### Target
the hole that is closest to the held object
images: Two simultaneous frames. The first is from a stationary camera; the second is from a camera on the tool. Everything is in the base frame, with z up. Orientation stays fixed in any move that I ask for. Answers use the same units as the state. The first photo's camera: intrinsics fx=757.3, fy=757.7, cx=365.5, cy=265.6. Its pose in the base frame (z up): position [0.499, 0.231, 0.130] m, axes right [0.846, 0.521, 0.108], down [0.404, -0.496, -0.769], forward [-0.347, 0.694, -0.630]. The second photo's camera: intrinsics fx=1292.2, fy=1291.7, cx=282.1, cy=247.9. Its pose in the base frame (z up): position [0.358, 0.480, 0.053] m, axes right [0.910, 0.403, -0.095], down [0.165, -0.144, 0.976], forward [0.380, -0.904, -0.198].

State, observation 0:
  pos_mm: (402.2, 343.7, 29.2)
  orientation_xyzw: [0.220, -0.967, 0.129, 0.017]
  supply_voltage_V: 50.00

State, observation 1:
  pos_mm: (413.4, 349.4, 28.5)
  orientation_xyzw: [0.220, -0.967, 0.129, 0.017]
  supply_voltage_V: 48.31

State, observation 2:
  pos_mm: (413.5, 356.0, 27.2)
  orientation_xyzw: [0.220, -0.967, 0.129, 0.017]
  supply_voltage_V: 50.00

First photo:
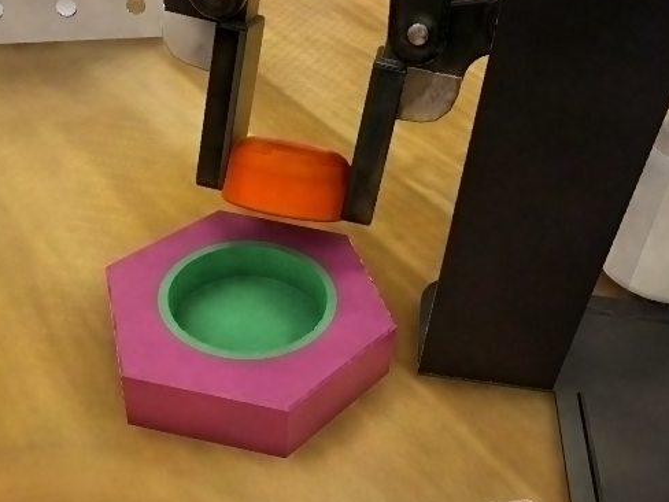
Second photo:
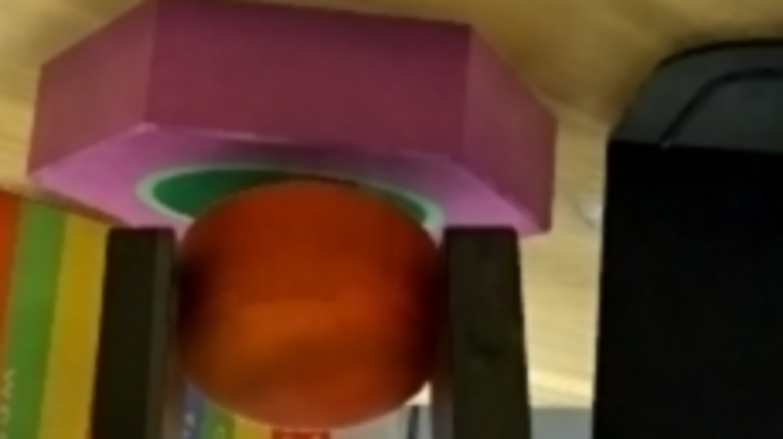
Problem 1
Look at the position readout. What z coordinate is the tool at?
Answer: 27.2

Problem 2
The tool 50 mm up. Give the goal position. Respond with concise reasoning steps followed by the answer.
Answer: Now at (413.5, 356.0, 27.2)
Move by (0.0, 0.0, 50.0)
x: 413.5 + 0.0 = 413.5
y: 356.0 + 0.0 = 356.0
z: 27.2 + 50.0 = 77.2
Answer: (413.5, 356.0, 77.2)

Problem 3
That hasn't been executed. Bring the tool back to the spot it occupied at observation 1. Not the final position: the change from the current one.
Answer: (-0.1, -6.6, 1.3)
